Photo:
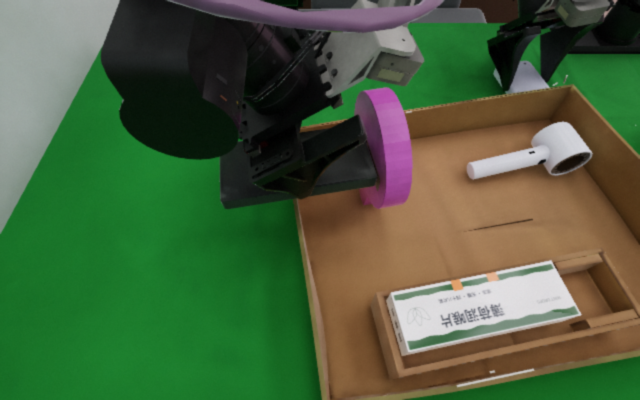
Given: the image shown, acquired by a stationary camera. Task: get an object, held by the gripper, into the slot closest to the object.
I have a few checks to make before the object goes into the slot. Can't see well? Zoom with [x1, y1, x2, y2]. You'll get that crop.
[170, 0, 430, 260]
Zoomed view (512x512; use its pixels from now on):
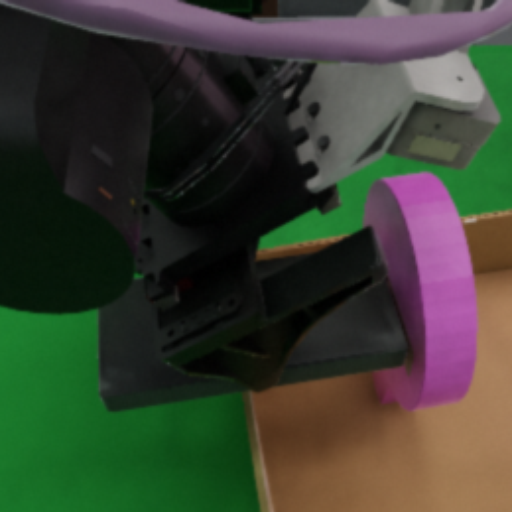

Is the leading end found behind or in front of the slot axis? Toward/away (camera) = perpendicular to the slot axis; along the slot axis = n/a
In front

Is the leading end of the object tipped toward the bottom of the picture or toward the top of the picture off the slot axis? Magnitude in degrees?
1 degree down

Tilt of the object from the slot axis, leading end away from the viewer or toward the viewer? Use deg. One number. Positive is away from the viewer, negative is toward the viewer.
0

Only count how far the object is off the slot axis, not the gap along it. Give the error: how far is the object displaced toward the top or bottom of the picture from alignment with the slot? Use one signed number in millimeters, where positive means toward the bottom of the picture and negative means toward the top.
+2.5 mm

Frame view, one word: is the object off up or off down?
down

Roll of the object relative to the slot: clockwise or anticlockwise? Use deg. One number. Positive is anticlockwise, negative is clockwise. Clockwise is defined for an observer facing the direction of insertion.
2
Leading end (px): (390, 302)
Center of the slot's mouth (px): (389, 298)
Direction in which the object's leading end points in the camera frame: [0.99, -0.16, 0.07]
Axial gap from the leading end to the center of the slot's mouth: 3.2 mm
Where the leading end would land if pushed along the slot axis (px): (395, 301)
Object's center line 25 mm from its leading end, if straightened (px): (347, 309)
